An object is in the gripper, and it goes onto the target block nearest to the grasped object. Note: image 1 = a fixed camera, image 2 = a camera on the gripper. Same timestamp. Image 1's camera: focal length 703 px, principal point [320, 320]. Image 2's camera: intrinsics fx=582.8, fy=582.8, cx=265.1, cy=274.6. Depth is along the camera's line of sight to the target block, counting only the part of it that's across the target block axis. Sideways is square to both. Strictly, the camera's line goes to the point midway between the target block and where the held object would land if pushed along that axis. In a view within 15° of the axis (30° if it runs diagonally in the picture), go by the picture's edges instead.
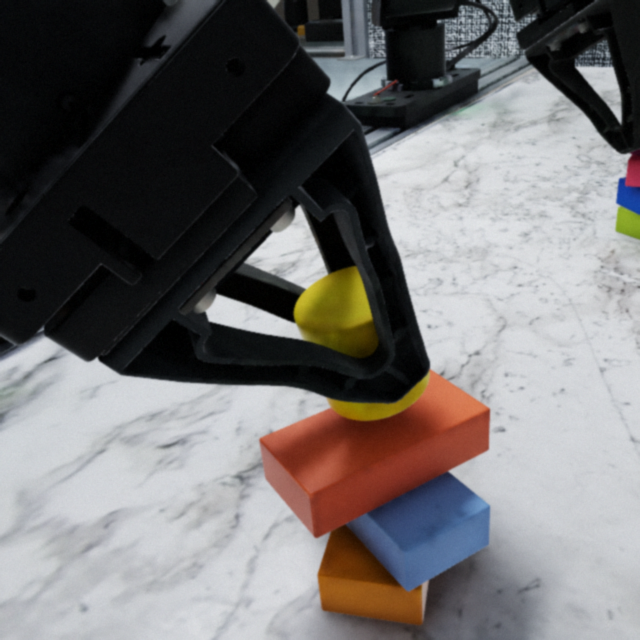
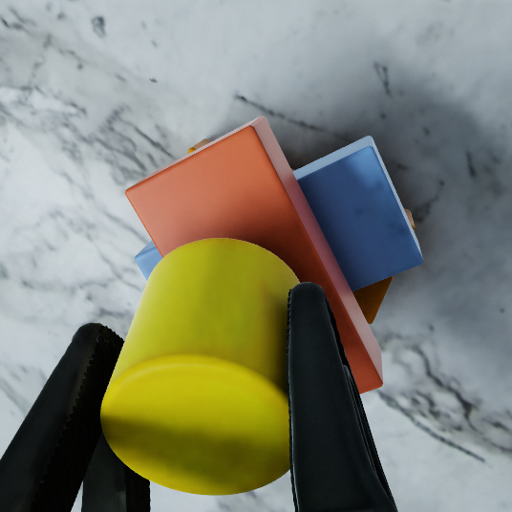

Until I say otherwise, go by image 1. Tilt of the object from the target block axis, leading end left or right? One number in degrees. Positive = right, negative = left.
12
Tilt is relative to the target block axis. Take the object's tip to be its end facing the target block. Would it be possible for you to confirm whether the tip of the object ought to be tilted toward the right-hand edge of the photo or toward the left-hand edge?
It ought to be tilted toward the left-hand edge.
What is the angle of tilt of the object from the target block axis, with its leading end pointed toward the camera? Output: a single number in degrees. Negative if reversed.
-7
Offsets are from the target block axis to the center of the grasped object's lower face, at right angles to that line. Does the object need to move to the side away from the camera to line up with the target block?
No
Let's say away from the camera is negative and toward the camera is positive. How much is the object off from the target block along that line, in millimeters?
-4.5 mm
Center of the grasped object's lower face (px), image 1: [378, 384]
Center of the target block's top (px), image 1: [375, 422]
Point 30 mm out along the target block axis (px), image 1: [369, 330]
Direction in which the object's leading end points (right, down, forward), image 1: [0.30, 0.79, 0.54]
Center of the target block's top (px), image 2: [257, 292]
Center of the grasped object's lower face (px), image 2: [225, 303]
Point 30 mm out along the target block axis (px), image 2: [226, 370]
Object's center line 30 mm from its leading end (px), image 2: [203, 431]
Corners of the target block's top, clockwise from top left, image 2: [121, 191], [252, 122], [385, 387], [262, 429]
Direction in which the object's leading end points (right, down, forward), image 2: [0.05, -0.57, 0.82]
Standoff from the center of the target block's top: 9.9 mm
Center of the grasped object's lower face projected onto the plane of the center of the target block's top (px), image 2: [236, 283]
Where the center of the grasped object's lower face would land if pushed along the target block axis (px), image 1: [379, 413]
